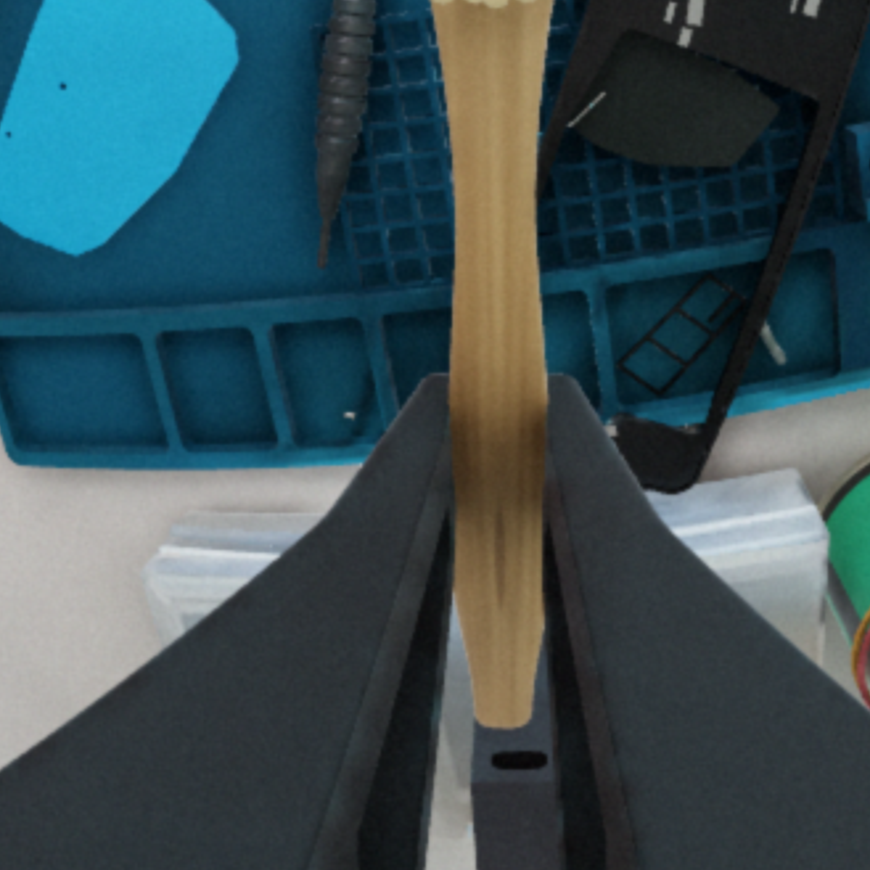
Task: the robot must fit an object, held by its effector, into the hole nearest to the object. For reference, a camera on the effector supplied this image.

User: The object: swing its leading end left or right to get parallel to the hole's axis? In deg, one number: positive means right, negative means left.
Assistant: +1

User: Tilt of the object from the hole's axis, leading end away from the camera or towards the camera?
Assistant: Away

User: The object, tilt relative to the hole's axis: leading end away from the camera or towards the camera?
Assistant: Away

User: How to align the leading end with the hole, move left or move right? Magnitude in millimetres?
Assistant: 3 mm right

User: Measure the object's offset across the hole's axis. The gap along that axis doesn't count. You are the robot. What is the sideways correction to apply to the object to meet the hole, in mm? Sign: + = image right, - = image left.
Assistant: +3 mm

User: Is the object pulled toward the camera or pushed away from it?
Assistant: pulled

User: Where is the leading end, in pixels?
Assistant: (503, 722)

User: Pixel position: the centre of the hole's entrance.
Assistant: (519, 760)

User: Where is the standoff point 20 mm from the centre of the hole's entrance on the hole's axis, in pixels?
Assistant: (517, 697)

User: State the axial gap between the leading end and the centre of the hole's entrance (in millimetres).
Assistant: 22

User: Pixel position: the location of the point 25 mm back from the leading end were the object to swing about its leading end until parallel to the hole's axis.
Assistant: (499, 628)

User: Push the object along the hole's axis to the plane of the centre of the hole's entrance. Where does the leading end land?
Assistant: (505, 791)
